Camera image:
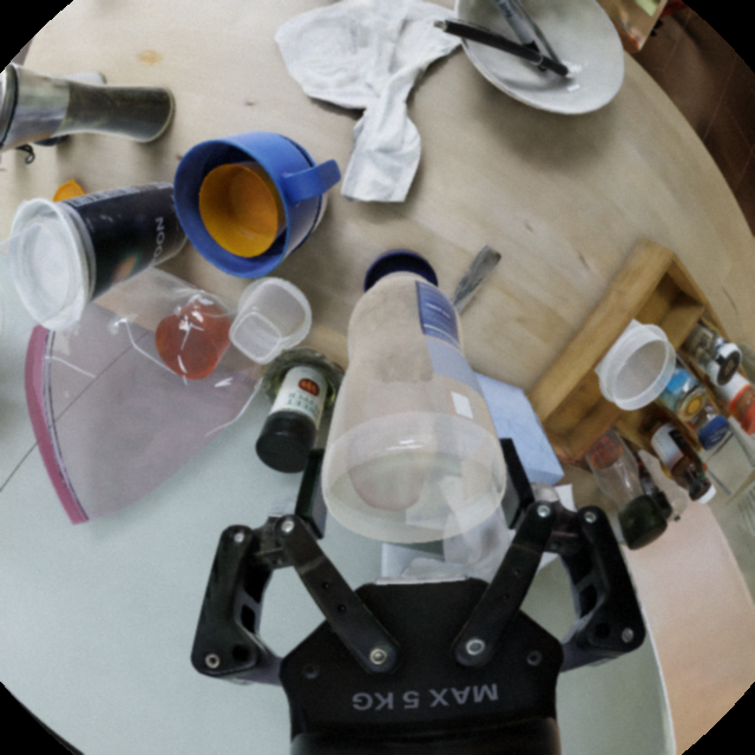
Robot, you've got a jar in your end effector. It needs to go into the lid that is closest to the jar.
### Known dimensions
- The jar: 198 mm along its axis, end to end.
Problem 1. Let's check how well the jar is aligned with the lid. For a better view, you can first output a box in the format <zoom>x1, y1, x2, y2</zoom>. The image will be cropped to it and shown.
<zoom>250, 210, 560, 520</zoom>
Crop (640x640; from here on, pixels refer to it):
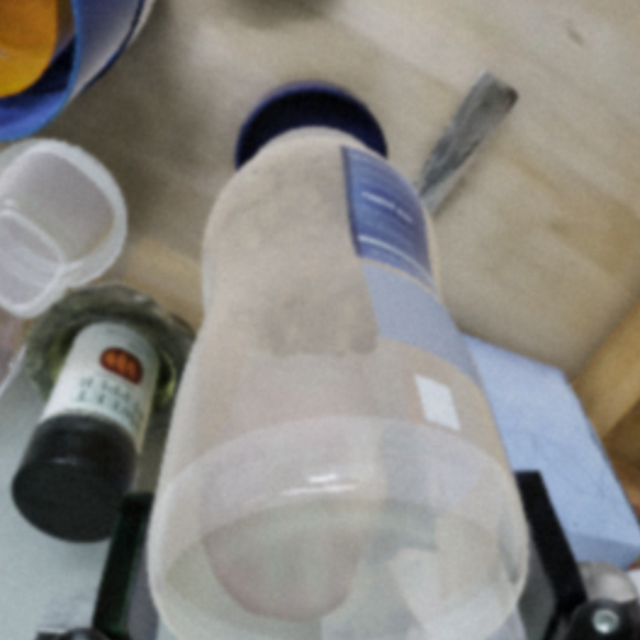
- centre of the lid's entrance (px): [311, 161]
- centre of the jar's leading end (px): [314, 193]
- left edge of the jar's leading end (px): [243, 201]
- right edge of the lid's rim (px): [383, 154]
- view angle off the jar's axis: 25 deg
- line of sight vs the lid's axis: 18 deg
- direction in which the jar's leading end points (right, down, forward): [0.03, -0.61, 0.79]
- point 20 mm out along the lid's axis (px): [313, 176]
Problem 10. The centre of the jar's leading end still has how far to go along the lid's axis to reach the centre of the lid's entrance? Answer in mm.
Unclear at this size: about 0 to 29 mm. A closer look would settle it.
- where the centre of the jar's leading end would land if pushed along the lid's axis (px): [313, 187]
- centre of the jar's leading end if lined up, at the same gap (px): [311, 166]
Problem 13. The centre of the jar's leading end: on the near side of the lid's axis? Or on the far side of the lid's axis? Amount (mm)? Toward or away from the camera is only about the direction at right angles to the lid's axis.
12.3 mm to the far side
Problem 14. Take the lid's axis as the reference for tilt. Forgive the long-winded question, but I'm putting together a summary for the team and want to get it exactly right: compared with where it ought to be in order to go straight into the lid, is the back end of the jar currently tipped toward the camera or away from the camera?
Away
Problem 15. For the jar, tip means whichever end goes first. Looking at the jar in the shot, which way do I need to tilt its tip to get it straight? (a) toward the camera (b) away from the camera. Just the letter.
b
